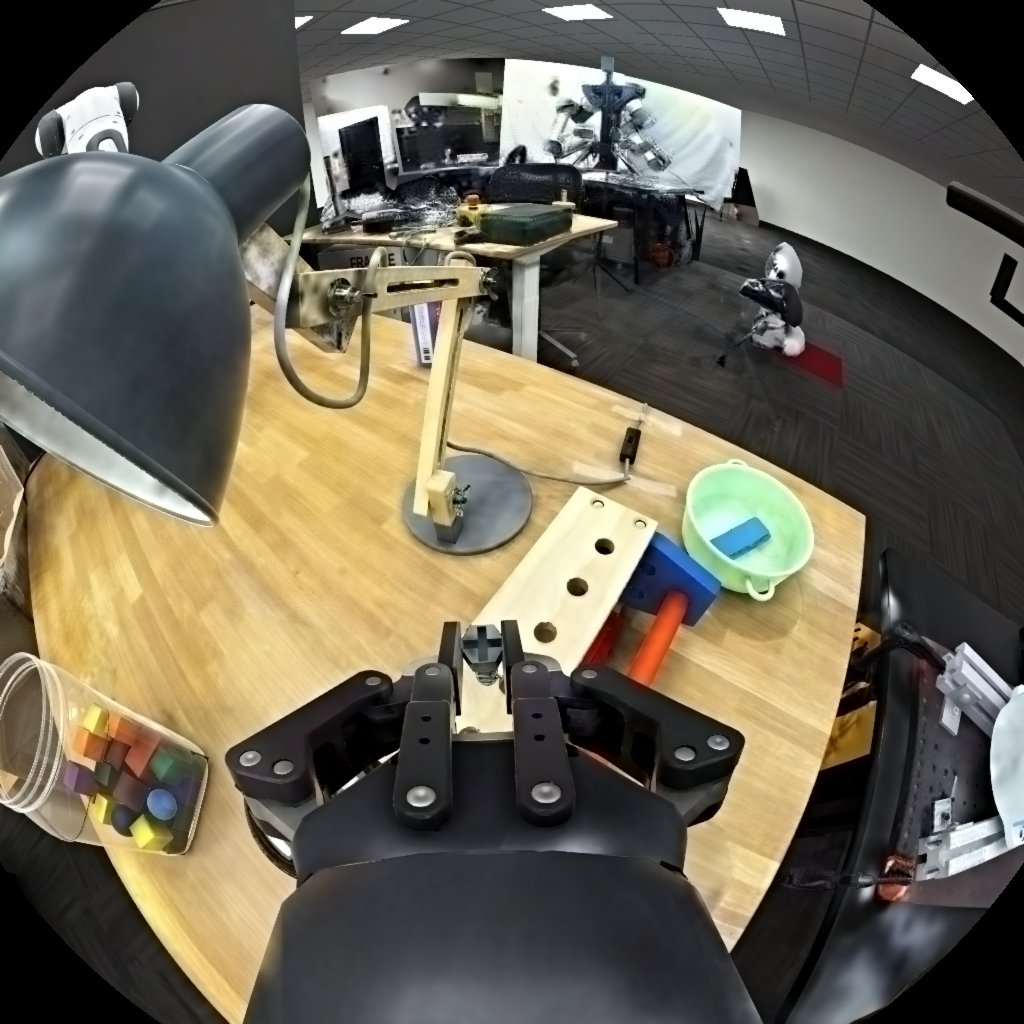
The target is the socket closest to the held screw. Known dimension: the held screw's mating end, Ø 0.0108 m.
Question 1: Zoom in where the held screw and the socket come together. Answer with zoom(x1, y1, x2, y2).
zoom(430, 650, 540, 760)
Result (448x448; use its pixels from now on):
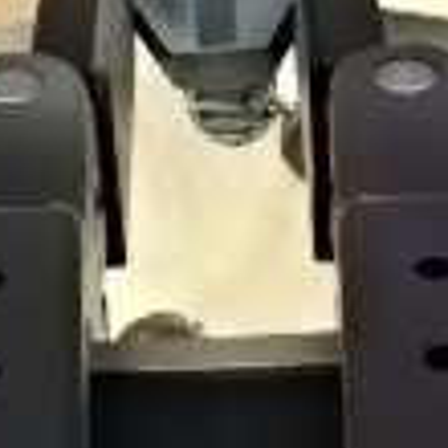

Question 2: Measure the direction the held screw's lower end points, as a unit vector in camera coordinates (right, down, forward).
[-0.01, 0.63, 0.78]

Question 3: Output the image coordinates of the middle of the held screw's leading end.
[235, 120]

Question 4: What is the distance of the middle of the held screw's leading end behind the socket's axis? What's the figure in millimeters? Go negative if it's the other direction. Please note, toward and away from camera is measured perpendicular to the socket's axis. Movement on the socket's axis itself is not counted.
-6.5

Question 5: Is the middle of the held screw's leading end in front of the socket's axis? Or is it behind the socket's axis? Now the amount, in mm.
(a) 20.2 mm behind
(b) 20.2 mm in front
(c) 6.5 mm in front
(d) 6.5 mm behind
c

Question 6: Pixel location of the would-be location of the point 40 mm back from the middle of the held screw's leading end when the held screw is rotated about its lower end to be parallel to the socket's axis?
[214, 4]

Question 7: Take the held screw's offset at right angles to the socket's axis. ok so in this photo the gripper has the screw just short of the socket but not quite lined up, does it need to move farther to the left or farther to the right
farther to the right

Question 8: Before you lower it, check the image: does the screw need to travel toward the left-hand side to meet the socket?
No

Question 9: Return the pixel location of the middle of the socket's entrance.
[329, 138]

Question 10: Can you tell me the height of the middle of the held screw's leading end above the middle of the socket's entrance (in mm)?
32.6 mm

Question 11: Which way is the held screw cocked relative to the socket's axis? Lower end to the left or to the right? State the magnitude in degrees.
Left, 1 deg

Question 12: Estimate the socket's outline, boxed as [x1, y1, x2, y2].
[279, 92, 379, 185]

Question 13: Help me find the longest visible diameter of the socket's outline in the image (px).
100 px

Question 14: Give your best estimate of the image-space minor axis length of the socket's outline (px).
93 px

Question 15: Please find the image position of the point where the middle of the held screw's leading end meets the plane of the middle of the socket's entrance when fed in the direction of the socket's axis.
[248, 189]

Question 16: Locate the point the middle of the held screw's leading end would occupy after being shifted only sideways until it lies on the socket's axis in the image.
[327, 63]

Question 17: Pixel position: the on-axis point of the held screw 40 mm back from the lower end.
[219, 12]

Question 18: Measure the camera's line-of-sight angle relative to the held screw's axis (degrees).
17 deg
